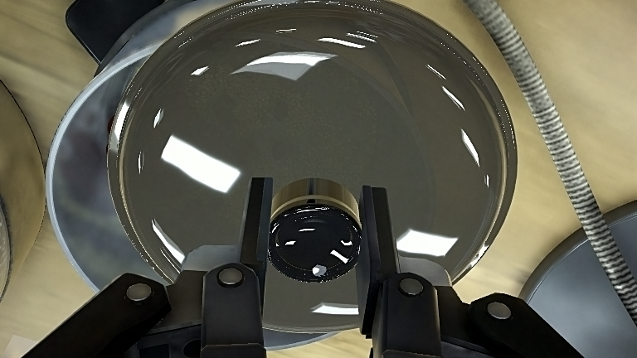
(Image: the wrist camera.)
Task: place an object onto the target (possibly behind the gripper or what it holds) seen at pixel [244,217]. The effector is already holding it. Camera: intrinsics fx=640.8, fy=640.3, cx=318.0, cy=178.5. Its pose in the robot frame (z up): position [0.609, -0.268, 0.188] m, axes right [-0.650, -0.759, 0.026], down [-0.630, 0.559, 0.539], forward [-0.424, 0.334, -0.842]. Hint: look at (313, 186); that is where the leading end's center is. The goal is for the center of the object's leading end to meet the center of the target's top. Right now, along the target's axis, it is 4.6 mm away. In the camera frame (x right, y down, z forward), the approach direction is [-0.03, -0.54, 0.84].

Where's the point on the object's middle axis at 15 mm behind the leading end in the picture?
(313, 215)

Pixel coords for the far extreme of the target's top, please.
(242, 352)

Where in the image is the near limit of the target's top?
(246, 30)

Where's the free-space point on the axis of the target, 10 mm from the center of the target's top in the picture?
(242, 236)

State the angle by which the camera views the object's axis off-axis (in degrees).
34

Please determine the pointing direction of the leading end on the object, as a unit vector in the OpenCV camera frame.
[-0.01, -0.55, 0.83]

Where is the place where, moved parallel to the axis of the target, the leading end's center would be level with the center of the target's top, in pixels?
(313, 178)

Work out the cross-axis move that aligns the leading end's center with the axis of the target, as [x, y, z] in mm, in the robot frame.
[3.3, 26.4, 0.0]

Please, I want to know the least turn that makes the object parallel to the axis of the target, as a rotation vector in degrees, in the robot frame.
[1, 0, 0]

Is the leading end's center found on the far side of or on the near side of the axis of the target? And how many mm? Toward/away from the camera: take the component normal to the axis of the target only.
16 mm to the near side

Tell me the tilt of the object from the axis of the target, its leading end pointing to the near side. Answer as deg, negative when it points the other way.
1

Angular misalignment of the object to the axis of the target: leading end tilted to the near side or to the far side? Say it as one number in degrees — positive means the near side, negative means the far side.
1

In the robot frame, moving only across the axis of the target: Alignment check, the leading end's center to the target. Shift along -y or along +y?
+y
